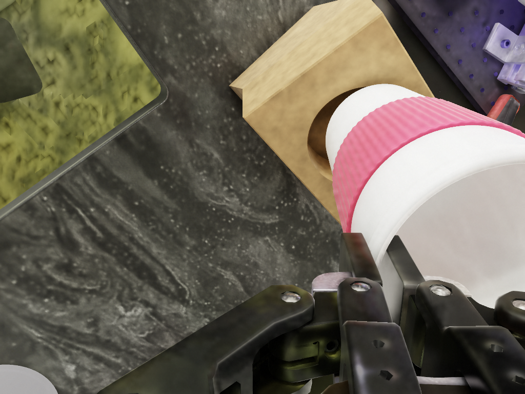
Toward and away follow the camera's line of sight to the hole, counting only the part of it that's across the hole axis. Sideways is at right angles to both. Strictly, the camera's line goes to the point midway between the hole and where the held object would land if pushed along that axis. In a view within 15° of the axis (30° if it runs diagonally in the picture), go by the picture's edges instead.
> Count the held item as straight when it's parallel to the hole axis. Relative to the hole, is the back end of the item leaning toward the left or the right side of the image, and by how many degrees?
Toward the right side, 5 degrees

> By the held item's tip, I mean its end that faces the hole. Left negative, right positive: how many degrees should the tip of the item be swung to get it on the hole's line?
5°

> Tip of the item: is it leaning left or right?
Left.

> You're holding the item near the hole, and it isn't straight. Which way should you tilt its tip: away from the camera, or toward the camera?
toward

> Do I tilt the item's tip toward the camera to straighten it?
Yes.

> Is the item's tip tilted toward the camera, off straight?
No.

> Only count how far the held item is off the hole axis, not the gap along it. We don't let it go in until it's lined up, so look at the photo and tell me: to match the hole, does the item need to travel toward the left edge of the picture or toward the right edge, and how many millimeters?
Toward the left edge, 9.0 mm

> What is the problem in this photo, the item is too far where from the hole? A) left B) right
B

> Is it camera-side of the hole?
Yes.
